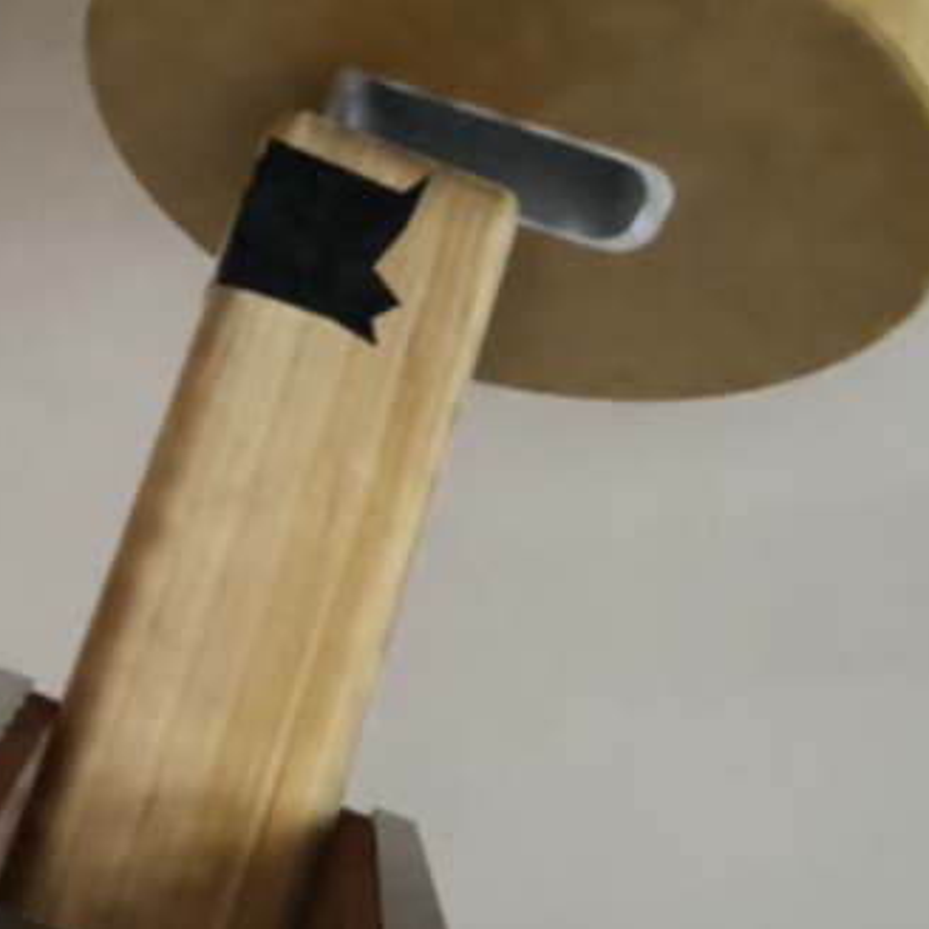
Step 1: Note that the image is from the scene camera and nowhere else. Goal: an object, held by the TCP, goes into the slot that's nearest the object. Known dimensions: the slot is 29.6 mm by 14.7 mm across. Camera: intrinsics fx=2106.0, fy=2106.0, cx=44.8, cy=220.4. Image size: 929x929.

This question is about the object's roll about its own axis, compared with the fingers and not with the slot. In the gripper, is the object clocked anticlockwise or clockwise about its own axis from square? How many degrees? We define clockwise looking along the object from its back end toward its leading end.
6° clockwise
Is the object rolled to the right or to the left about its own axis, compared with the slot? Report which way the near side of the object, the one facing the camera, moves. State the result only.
right
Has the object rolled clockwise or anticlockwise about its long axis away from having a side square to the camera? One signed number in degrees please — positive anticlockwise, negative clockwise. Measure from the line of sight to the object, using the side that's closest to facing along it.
-7
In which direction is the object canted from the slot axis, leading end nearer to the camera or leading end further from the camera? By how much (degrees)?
6° nearer
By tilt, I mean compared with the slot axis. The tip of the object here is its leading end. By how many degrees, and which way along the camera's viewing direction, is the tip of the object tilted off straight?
6° toward the camera
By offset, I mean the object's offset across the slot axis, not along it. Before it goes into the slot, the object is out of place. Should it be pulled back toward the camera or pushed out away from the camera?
Pulled back
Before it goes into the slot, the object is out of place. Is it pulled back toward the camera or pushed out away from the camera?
Pushed out
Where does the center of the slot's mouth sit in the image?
[491, 165]
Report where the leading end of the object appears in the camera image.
[394, 164]
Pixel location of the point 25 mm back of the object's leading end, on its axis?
[321, 386]
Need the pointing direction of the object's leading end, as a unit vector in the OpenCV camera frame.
[0.34, -0.85, 0.40]
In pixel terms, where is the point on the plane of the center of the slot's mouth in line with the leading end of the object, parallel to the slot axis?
[400, 145]
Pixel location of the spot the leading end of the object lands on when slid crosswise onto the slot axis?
[485, 185]
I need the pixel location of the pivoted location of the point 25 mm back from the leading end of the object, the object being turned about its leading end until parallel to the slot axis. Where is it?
[324, 374]
